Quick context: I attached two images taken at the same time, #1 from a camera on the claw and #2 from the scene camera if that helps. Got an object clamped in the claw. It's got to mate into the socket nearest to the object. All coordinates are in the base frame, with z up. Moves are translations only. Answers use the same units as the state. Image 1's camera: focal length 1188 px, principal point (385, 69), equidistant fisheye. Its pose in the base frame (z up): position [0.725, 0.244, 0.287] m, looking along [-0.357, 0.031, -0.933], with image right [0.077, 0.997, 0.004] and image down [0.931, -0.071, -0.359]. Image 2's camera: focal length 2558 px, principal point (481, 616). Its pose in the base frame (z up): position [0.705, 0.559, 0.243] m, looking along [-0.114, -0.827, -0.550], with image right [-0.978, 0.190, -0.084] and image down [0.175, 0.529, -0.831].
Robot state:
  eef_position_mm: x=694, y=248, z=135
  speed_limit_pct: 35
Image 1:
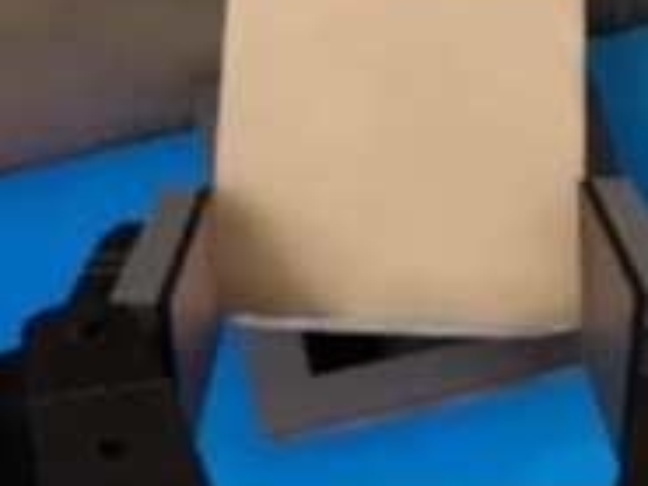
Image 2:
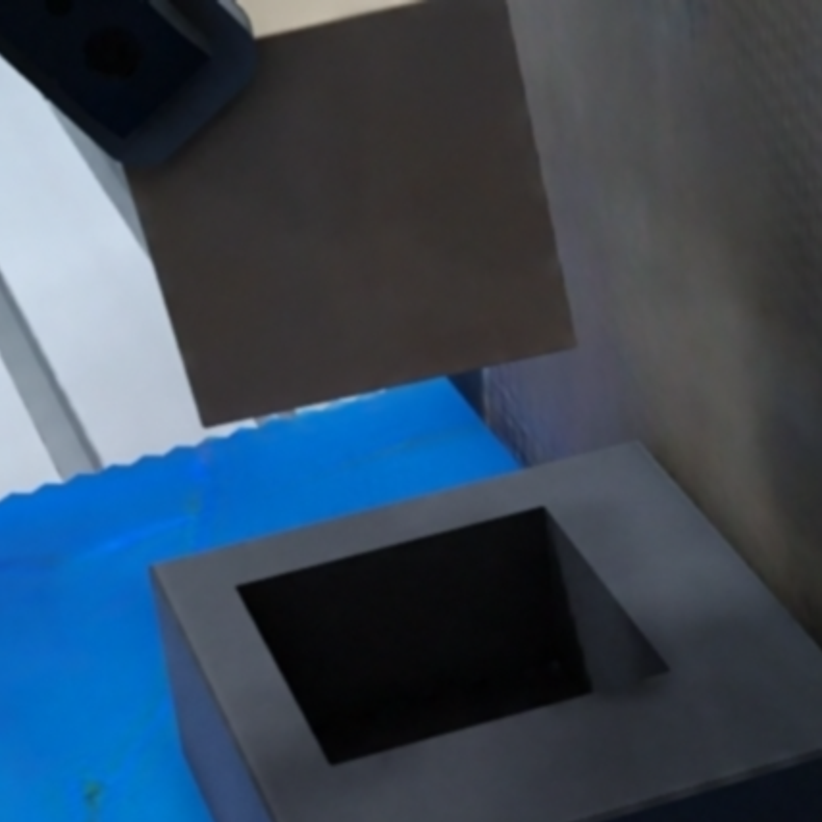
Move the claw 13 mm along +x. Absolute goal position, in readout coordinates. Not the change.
x=707, y=248, z=135
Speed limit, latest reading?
35%
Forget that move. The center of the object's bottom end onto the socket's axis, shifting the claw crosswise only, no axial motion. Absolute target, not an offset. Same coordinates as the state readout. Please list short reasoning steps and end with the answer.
Now at x=694, y=248, z=135
Move by x=-4, y=1, z=0
x: 694 - 4 = 690
y: 248 + 1 = 249
z: 135 + 0 = 135
Final answer: x=690, y=249, z=135
